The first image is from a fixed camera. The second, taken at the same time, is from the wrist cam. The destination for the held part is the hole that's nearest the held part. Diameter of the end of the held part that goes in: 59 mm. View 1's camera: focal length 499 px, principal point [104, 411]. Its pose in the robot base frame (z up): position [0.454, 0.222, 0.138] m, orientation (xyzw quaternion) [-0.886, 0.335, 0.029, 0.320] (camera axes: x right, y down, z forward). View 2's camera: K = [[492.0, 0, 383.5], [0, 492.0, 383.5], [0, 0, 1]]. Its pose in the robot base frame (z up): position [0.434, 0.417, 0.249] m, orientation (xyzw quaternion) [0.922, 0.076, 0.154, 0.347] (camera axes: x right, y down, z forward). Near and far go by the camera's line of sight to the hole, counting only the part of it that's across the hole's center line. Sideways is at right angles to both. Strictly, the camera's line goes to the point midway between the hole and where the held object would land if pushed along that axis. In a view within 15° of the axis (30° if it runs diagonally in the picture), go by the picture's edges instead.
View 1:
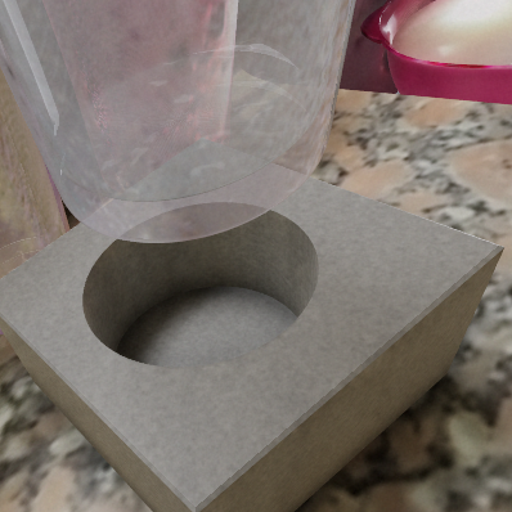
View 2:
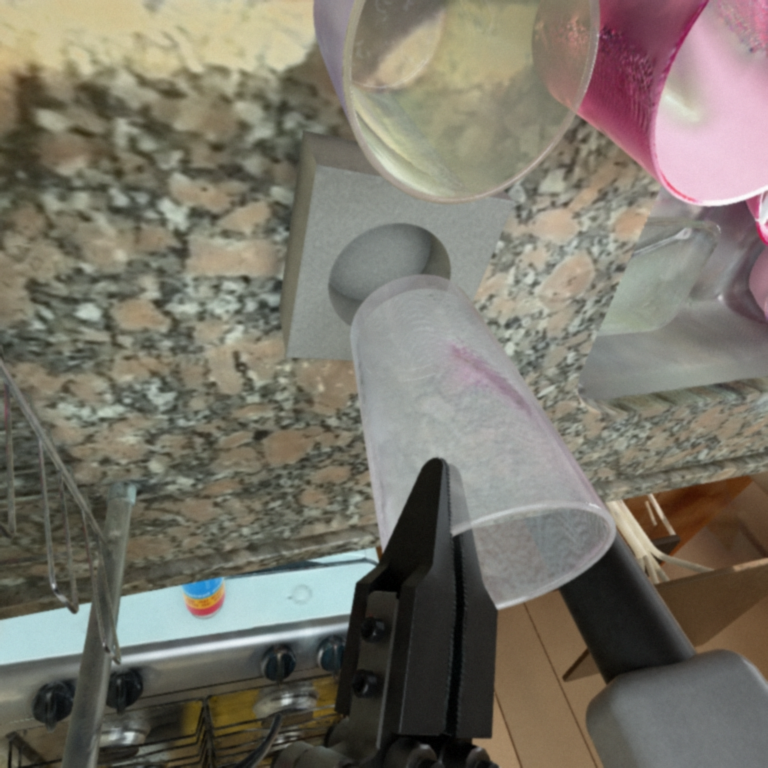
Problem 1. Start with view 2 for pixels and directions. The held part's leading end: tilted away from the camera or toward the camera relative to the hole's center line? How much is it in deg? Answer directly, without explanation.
toward, 1°
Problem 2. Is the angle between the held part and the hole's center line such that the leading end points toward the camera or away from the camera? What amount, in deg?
toward, 1°
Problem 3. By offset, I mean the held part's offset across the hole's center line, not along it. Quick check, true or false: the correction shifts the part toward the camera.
True
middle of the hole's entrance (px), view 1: [193, 275]
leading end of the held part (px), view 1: [186, 156]
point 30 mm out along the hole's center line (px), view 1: [175, 169]
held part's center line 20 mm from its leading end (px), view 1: [172, 52]
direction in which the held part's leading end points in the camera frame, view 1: [0.26, 0.50, 0.82]
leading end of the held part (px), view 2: [411, 325]
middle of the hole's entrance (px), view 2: [390, 283]
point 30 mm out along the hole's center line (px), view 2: [407, 318]
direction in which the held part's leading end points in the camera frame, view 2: [-0.20, -0.70, 0.69]
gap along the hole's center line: 33 mm
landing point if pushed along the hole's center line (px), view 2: [393, 287]
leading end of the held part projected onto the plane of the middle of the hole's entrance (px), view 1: [203, 275]
